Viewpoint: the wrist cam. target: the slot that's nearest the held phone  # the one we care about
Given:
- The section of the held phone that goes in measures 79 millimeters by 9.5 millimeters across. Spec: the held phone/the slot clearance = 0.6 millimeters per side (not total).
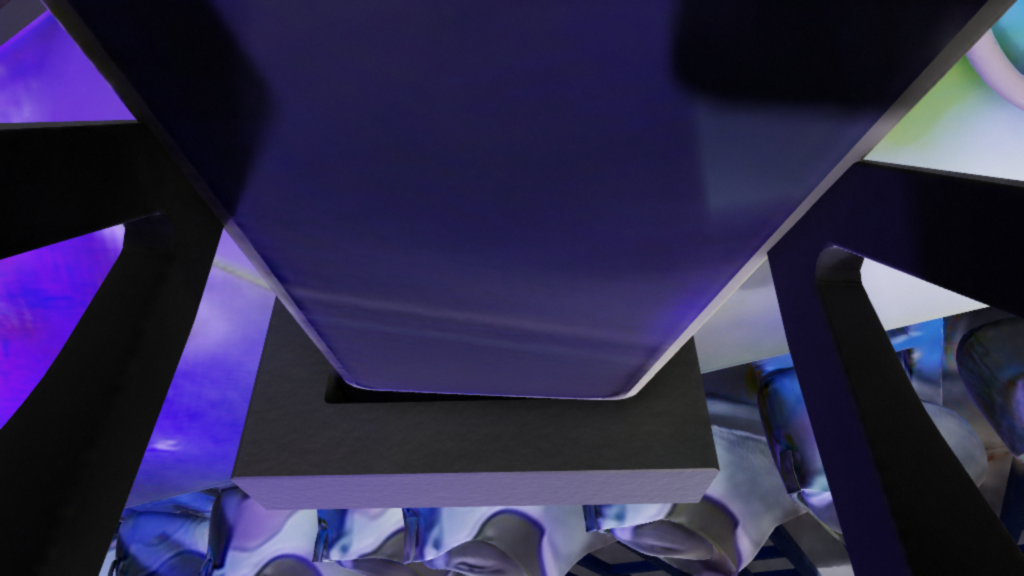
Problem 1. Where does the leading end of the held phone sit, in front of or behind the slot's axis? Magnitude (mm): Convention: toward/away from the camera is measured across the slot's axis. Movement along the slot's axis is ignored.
2 mm in front
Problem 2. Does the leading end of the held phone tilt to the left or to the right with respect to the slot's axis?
left
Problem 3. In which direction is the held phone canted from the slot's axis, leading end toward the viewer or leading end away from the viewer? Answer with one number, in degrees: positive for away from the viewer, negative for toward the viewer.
13
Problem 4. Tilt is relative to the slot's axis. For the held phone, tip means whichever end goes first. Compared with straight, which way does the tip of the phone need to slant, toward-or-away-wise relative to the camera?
Toward the camera
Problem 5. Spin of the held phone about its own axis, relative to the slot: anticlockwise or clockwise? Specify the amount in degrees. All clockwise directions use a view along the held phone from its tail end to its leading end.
2 degrees clockwise
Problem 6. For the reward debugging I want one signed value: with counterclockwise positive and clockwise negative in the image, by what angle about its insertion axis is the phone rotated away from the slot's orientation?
-2°
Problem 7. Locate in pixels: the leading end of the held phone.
x=491, y=380
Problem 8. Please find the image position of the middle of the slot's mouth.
x=463, y=383
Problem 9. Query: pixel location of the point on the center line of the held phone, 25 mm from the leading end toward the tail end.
x=493, y=355
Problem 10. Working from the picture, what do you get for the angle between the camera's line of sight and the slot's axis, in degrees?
27
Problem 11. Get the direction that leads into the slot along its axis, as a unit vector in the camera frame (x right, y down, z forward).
[0.04, 0.57, 0.82]
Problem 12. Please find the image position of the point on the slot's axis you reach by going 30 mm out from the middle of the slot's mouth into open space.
x=452, y=329
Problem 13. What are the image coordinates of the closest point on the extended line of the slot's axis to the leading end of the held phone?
x=462, y=378
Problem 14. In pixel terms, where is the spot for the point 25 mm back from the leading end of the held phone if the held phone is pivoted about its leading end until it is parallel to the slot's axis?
x=485, y=335
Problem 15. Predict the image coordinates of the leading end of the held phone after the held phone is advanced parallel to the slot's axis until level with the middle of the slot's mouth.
x=492, y=385
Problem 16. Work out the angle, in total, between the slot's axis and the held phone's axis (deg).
13
